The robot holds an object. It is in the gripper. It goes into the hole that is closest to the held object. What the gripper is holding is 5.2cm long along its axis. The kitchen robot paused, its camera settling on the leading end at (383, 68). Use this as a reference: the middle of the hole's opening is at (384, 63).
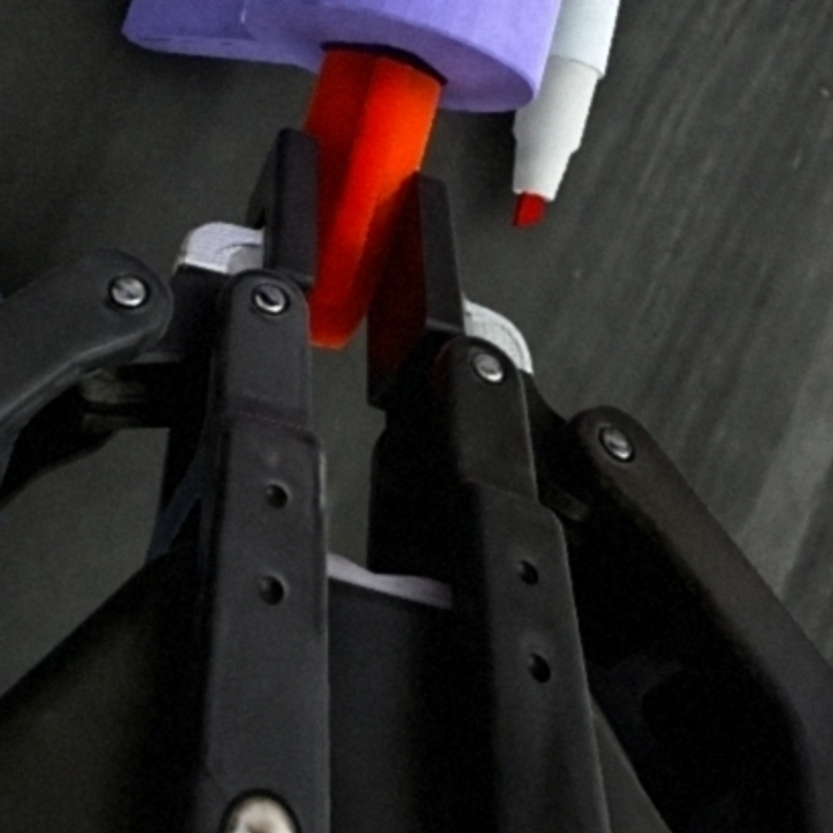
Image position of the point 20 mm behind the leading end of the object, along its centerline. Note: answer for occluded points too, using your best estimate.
(355, 169)
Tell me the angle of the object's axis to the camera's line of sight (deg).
74
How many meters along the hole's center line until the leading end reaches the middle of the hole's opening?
0.001 m
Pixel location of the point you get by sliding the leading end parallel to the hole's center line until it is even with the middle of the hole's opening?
(384, 65)
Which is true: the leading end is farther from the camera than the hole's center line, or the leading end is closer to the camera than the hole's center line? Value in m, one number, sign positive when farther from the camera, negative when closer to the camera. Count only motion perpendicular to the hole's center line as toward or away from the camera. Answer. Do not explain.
0.002
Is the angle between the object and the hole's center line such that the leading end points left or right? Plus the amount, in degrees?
0°
